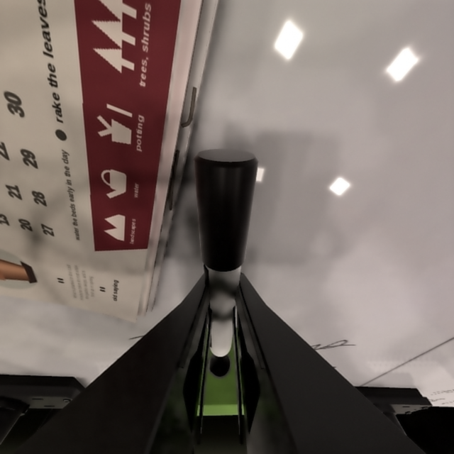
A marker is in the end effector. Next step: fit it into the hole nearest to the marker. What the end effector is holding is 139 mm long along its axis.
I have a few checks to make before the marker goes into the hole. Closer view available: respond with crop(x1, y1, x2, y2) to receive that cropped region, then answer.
crop(150, 270, 270, 390)
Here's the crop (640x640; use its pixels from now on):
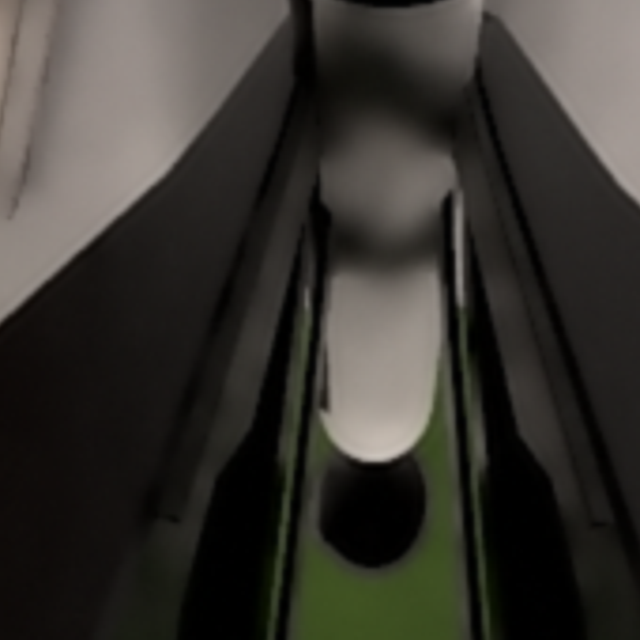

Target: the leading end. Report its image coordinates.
x=375, y=395

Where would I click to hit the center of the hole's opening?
x=370, y=499

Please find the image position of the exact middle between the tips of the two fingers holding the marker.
x=385, y=59

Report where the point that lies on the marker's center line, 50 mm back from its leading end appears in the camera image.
x=381, y=215

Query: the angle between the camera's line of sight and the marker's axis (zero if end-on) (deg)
19.6°

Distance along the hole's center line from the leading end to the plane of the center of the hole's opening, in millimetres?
31.7 mm

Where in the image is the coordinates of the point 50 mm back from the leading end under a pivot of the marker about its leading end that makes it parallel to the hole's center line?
x=384, y=201

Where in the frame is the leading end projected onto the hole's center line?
x=374, y=414

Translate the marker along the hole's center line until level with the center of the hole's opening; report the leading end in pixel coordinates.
x=371, y=481

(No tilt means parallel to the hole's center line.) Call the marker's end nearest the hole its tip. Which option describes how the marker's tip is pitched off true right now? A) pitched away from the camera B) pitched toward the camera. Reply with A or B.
A

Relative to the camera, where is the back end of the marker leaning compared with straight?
Toward the camera

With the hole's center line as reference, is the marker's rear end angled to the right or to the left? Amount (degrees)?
left, 0.3°

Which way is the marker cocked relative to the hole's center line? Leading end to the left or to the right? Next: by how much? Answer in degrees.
right, 0.3°

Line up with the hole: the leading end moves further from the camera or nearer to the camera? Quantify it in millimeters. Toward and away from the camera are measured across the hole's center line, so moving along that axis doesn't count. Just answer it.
nearer, 2.4 mm

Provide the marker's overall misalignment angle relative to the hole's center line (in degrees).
1.9°
